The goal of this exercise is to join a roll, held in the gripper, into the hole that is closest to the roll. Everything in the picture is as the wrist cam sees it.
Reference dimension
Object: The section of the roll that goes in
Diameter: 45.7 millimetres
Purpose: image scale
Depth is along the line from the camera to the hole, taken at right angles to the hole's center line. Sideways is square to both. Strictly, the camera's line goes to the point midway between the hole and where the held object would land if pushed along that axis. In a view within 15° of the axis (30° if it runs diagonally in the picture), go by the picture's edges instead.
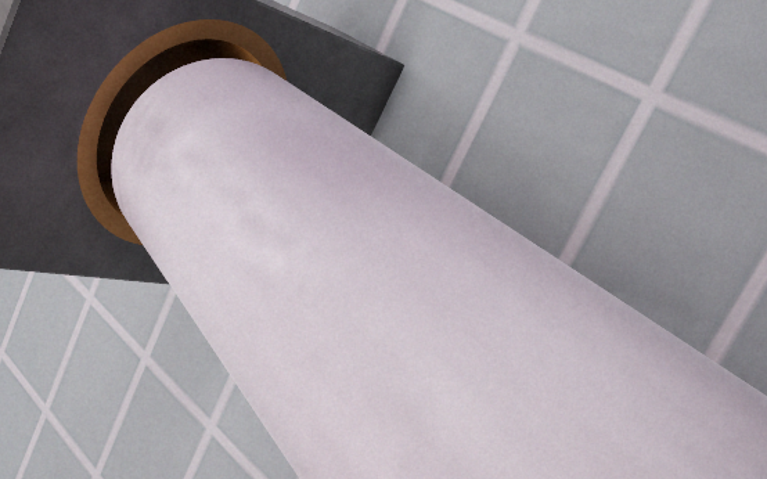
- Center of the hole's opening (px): (191, 138)
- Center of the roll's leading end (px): (214, 159)
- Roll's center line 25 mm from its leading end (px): (256, 201)
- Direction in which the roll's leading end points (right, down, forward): [-0.45, -0.39, 0.80]
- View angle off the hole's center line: 41°
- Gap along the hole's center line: 10.4 mm
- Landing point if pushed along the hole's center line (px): (189, 140)
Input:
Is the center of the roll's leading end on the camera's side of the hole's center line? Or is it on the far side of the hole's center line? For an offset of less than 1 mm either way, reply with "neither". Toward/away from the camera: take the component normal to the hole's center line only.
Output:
neither
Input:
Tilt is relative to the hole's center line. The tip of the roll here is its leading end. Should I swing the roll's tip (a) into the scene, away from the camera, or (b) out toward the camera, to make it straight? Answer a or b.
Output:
b
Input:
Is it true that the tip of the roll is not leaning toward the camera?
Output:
Yes
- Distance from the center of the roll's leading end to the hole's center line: 0.7 mm
